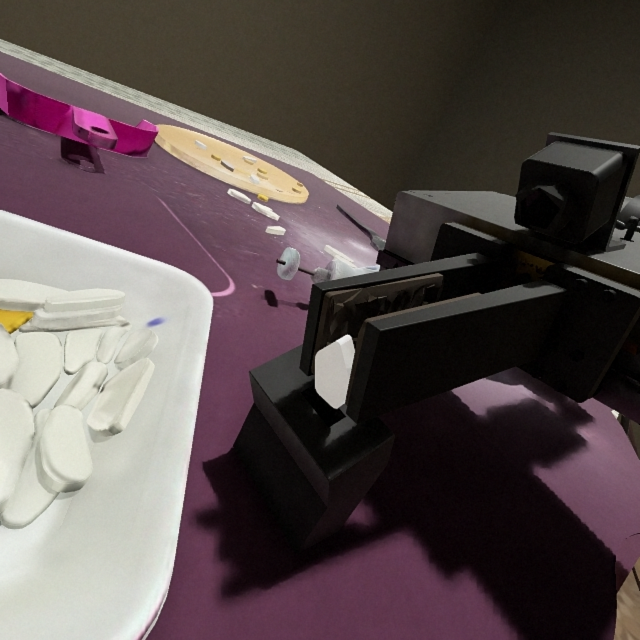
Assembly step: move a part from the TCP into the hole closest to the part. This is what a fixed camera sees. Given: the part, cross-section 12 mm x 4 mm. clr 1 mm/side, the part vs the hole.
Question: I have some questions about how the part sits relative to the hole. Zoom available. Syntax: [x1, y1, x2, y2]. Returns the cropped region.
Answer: [240, 300, 400, 460]
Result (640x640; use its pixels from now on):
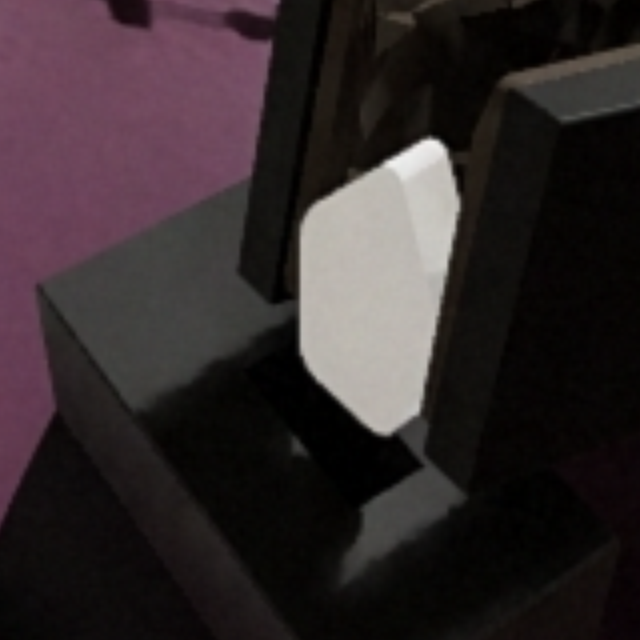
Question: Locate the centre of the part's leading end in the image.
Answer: (364,390)
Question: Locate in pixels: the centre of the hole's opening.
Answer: (331,417)
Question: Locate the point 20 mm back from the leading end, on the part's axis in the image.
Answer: (408,168)
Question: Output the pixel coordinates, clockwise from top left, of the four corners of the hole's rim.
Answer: (242,369), (310,331), (425,466), (355,510)
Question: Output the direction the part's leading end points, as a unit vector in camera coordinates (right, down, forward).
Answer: [-0.12, 0.78, 0.61]
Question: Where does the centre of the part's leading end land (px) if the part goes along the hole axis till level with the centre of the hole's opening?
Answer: (361,447)
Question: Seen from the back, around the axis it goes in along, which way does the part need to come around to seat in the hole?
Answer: Clockwise
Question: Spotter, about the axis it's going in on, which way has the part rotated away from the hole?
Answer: Counterclockwise
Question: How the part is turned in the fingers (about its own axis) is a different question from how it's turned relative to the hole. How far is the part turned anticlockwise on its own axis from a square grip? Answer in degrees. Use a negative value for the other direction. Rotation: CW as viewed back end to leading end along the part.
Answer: 9.0
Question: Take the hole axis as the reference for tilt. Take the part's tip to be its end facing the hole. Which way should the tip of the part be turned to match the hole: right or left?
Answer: Right
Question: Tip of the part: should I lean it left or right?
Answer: Right.
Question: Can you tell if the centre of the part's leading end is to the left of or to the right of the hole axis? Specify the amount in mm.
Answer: right, 2 mm
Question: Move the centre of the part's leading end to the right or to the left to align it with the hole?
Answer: left
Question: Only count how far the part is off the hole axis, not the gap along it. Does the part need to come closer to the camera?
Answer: No.
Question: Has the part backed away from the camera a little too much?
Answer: No
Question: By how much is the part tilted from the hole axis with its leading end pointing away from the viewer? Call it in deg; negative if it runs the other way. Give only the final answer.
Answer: -6.6
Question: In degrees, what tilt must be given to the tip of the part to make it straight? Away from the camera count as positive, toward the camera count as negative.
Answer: +6.6°
